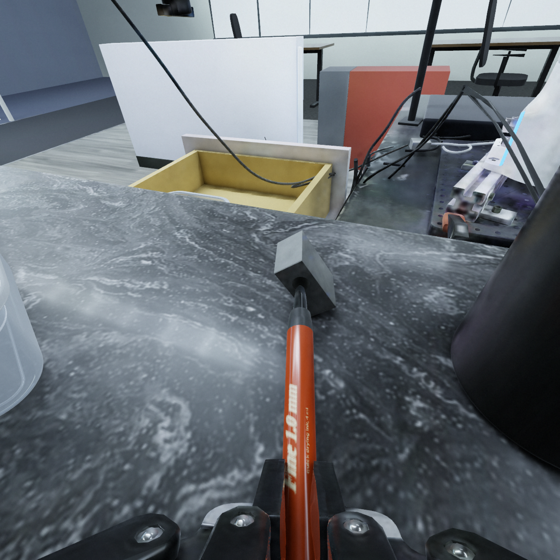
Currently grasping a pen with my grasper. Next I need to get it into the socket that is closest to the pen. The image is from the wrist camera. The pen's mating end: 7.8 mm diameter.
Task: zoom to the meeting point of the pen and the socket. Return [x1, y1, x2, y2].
[250, 230, 350, 330]
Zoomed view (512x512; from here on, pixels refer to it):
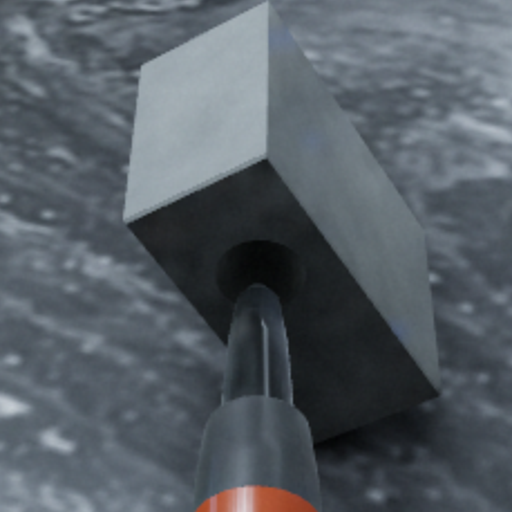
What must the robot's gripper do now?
It's lined up and straight, so guide it straight in.
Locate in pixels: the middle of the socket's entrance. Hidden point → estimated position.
(260, 275)
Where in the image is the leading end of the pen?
(257, 289)
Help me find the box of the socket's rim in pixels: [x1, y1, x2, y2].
[214, 240, 305, 308]
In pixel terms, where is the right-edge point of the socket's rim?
(305, 275)
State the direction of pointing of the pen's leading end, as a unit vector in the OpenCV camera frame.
[0.05, -0.65, 0.76]
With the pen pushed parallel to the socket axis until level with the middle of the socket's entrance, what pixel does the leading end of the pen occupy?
(258, 279)
